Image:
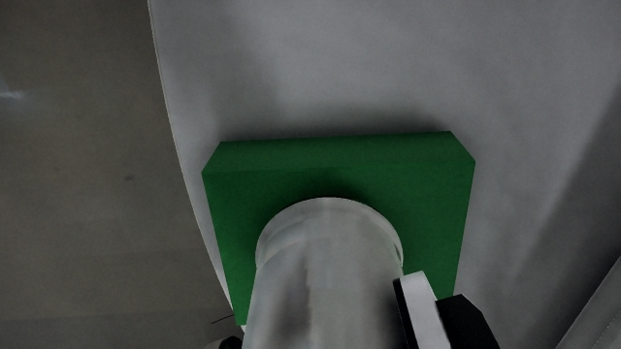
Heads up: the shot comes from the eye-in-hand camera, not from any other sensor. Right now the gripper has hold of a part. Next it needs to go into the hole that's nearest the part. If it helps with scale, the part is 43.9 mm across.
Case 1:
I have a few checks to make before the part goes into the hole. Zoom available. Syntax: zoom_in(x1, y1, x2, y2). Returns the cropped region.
zoom_in(180, 9, 520, 349)
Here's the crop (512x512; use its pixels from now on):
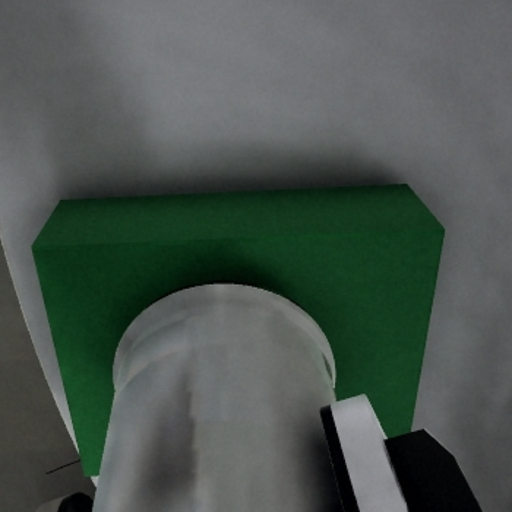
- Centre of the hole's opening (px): (223, 368)
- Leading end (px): (223, 372)
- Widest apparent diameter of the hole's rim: 209 px
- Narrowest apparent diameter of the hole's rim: 162 px
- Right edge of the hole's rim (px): (328, 367)
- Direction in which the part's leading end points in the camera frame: [0.03, -0.48, 0.87]
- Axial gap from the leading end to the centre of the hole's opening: 8.3 mm
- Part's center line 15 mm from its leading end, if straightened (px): (224, 428)
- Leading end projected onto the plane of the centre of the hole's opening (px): (222, 346)

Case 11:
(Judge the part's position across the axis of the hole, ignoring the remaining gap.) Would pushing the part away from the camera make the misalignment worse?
No

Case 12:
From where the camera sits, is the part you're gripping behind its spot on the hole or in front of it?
In front

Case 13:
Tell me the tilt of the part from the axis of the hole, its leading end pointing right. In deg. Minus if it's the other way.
0
